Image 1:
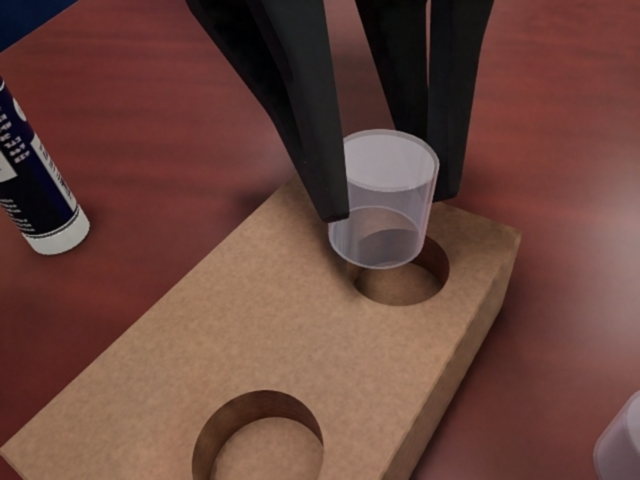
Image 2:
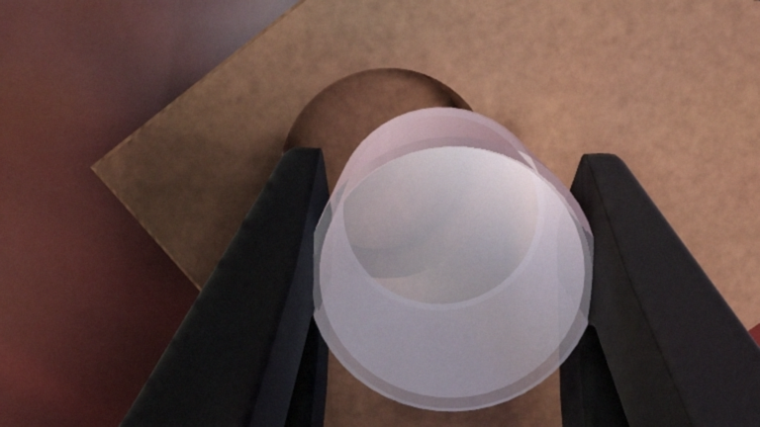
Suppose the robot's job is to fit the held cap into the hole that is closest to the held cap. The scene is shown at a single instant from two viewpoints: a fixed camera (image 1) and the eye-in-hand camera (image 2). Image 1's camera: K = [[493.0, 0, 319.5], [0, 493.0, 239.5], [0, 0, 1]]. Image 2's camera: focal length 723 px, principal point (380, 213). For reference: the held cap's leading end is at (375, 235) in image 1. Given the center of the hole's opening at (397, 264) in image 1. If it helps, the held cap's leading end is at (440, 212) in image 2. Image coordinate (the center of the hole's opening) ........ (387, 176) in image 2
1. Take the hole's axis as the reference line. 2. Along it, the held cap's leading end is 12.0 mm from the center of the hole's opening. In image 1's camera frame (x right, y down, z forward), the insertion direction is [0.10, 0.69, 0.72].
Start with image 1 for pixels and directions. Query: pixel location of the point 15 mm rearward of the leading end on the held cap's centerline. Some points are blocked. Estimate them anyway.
(380, 190)
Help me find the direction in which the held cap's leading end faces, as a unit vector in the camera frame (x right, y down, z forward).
[0.00, 0.73, 0.69]
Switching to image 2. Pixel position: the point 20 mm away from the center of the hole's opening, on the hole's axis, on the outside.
(402, 209)
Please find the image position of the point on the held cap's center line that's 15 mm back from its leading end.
(446, 249)
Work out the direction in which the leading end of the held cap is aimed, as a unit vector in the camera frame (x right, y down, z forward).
[0.04, -0.24, 0.97]
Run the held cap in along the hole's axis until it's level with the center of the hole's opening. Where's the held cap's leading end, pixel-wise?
(426, 192)
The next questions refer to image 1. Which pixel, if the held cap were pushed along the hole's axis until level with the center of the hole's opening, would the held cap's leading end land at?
(376, 264)
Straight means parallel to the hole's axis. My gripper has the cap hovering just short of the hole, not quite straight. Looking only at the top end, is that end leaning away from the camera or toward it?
Away from the camera.
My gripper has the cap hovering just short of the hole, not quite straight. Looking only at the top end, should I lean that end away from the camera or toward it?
Toward the camera.
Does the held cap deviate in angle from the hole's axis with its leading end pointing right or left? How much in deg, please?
5.3° left
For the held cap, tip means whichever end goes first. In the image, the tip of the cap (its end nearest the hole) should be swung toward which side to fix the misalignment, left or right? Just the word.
right
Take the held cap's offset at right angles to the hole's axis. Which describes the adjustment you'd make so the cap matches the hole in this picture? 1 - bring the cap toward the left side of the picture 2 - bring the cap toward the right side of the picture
2
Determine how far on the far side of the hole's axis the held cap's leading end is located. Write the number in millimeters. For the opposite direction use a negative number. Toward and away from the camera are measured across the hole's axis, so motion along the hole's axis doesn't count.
0
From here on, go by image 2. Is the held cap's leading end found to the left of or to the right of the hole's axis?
right
